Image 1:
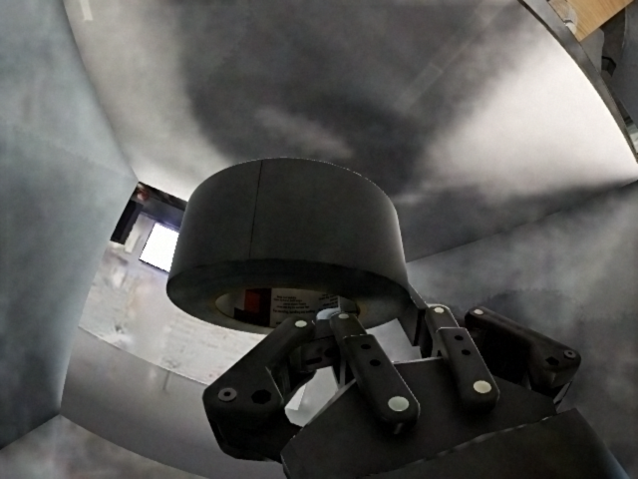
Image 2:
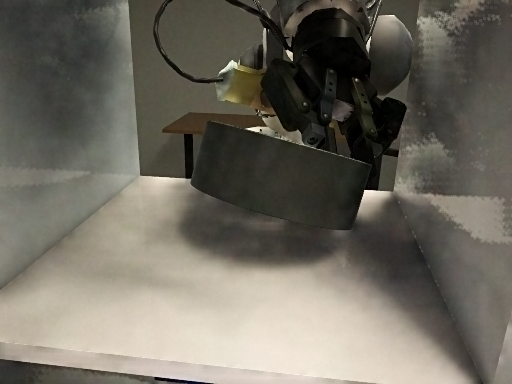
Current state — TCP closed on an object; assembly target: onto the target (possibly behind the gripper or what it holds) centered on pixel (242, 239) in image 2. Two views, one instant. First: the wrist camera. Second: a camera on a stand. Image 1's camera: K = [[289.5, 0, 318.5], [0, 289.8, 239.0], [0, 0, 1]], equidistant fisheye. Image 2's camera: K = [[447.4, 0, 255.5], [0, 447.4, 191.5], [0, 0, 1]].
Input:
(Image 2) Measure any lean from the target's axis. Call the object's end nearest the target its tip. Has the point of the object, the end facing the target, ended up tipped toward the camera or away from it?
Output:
Toward the camera

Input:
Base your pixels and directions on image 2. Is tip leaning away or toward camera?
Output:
toward

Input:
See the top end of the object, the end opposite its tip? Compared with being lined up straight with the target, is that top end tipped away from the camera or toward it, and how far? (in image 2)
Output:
Away from the camera, 14 degrees.

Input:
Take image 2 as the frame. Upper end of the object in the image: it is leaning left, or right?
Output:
right

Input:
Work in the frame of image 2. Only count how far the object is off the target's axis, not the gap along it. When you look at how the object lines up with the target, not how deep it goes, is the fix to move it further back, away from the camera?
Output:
Yes

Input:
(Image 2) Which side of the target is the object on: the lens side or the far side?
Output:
the lens side

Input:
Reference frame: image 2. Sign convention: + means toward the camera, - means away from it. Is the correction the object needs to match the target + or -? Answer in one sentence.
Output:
The correction is -.

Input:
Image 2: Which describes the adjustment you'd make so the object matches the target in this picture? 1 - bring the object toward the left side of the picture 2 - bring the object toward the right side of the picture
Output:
1
